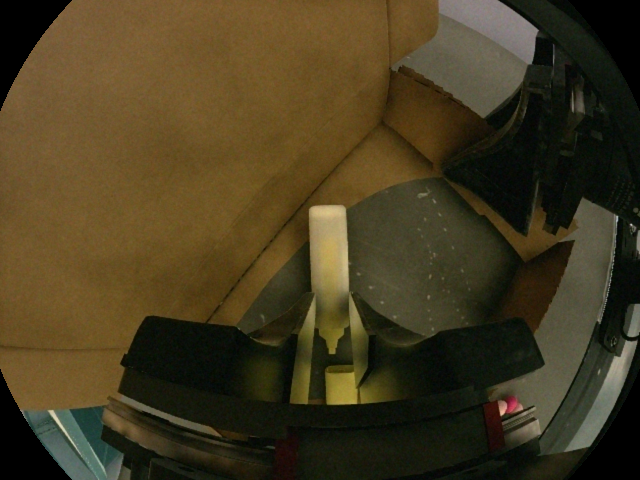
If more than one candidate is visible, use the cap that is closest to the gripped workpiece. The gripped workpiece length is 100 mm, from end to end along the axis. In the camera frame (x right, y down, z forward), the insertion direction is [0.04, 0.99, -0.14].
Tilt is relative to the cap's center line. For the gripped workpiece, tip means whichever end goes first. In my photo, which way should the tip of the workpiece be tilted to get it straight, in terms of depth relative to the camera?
Toward the camera
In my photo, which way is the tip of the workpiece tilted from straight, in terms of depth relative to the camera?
Away from the camera
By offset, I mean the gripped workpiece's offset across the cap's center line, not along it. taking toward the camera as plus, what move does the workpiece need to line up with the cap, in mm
-6.5 mm
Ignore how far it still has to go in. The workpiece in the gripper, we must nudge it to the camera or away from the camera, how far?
Away from the camera, 6.5 mm.
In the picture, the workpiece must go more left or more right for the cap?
More right
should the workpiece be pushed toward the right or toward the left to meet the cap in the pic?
toward the right
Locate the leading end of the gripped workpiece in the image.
[332, 353]
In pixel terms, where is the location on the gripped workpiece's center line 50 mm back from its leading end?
[330, 285]
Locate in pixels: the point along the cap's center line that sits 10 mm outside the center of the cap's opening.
[341, 356]
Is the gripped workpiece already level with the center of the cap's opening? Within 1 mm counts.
no
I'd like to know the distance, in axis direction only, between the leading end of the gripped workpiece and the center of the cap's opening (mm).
15.3 mm
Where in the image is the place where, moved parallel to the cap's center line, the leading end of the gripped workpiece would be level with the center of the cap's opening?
[332, 372]
